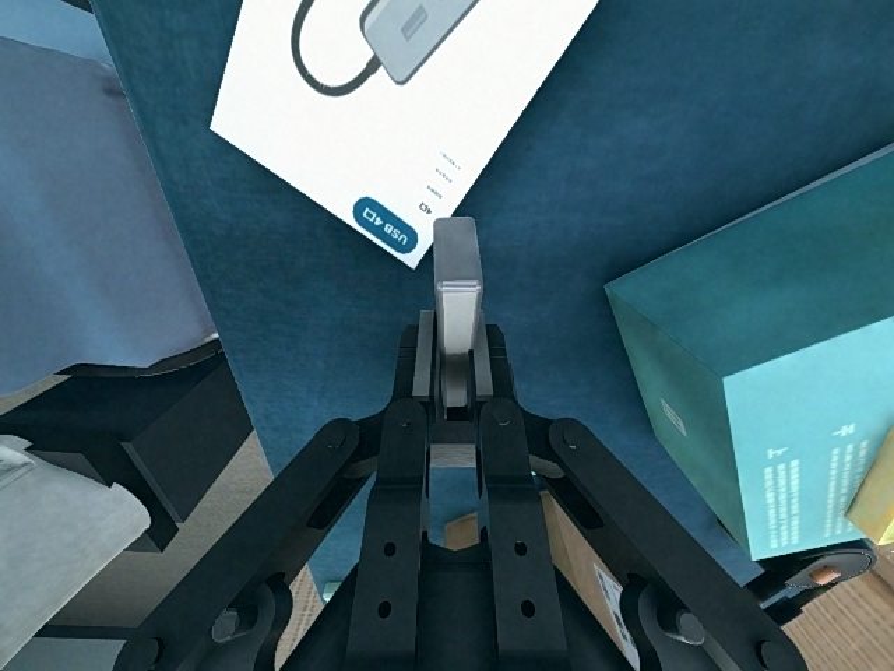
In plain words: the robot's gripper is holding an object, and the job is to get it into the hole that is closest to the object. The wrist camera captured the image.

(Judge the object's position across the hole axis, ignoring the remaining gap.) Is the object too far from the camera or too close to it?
Too far from the camera, by 6 mm.

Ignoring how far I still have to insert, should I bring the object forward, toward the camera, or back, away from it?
I should bring it forward.

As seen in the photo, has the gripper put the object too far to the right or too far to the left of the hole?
It has put it too far to the left.

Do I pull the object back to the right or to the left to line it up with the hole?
right

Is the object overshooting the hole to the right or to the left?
left

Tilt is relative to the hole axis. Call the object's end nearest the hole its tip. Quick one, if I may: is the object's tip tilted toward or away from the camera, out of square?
Away
